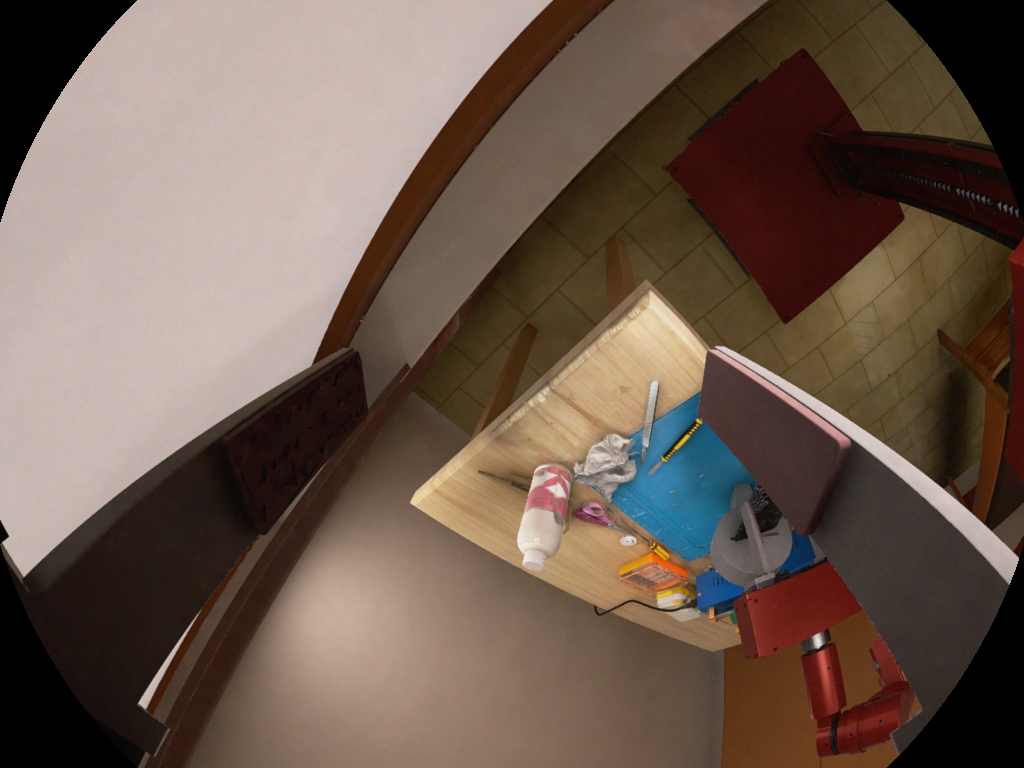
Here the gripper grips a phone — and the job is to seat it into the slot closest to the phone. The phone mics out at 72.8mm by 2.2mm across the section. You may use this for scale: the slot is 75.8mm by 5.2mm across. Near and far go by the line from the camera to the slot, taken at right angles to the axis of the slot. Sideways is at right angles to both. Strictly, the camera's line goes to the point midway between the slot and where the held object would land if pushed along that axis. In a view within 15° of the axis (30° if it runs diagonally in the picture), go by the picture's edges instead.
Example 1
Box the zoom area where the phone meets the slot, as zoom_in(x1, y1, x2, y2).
zoom_in(700, 490, 800, 590)
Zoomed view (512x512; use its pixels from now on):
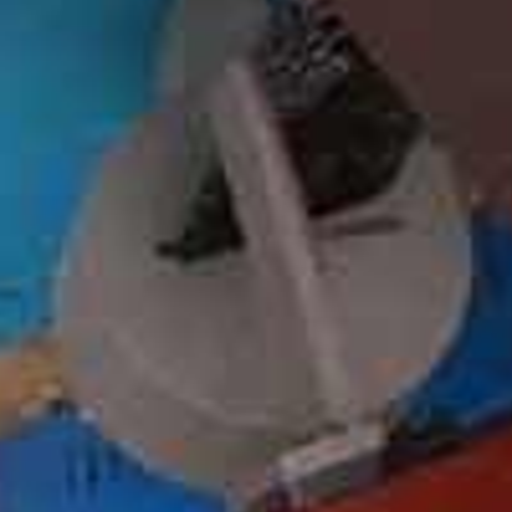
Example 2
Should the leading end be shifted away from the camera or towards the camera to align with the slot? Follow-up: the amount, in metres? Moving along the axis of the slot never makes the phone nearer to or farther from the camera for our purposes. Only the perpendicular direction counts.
0.0015 m towards
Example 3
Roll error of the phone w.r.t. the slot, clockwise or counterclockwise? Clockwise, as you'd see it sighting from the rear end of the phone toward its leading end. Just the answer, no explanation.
Counterclockwise
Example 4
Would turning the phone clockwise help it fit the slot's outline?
Yes.
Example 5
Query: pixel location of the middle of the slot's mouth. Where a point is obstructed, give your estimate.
(281,237)
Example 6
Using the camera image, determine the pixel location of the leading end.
(280,229)
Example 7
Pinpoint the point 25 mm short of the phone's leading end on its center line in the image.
(305,179)
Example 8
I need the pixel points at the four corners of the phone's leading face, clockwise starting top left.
(177,259), (375,193), (378,199), (180,266)
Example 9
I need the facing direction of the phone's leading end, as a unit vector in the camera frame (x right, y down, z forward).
[0.21, 0.82, 0.54]
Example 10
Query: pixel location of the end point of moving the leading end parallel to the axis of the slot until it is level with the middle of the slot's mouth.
(279,232)
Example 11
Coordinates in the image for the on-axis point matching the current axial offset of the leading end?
(282,235)
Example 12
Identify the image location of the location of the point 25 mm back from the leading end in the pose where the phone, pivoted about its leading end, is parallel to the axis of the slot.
(305,177)
